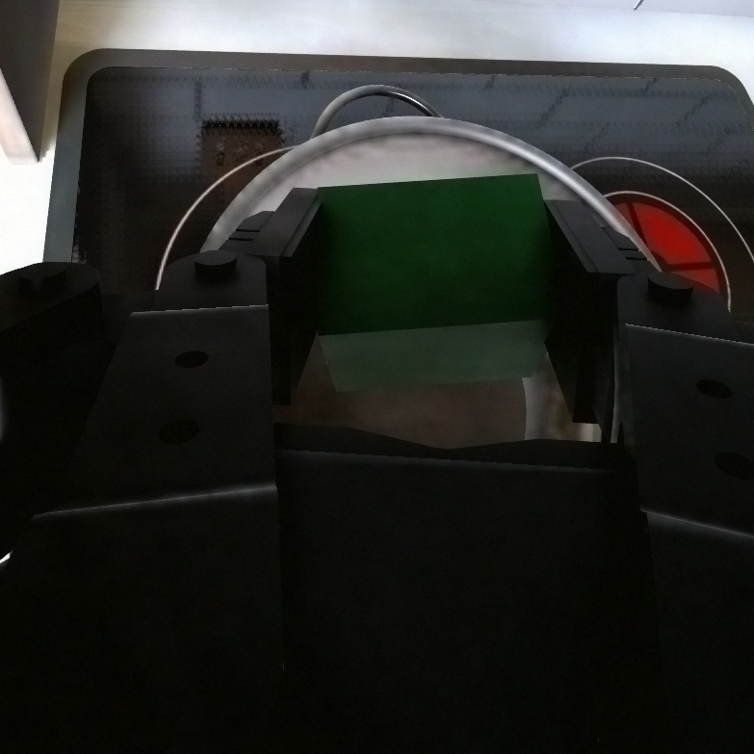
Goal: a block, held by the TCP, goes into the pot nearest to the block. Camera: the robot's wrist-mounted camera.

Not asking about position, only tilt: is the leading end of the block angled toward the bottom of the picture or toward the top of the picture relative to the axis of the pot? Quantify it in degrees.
Down, 2°

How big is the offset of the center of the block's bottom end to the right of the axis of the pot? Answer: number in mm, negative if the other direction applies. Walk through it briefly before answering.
Leading end at (428, 320), pot at (459, 345)
Gap along the axis ≈ 9.7 mm
Pushed straight in, it lands at (415, 332)
Its miss has a component of 44.1 px to the left
Scale that way ≈ 4.32 px/mm
Offset = 44.1 / 4.32 = 10.2 mm
Final answer: -10.2

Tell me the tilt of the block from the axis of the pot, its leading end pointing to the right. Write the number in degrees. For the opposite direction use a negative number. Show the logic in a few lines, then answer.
Leading end at (428, 320)
30 mm back along its center line: (434, 262)
If it were straight, that would be at (477, 269)
The difference has a component of 41.6 px to the left
At about 5.54 px/mm, that's 41.6 / 5.54 = 7.5 mm
Its tail end leans asin(7.5 / 30) = 14° that way, so its leading end points to the right
Final answer: 14

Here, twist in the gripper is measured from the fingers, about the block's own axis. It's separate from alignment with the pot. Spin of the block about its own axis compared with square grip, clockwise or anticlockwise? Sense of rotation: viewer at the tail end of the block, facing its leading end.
Anticlockwise

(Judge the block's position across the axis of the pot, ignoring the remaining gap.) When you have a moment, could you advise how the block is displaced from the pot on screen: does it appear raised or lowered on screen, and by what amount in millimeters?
Raised, 2.1 mm

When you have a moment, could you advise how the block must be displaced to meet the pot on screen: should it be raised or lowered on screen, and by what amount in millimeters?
Lowered, 2.1 mm
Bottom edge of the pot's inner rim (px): (476, 679)
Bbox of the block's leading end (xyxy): [334, 255, 531, 391]
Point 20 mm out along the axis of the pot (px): (492, 319)
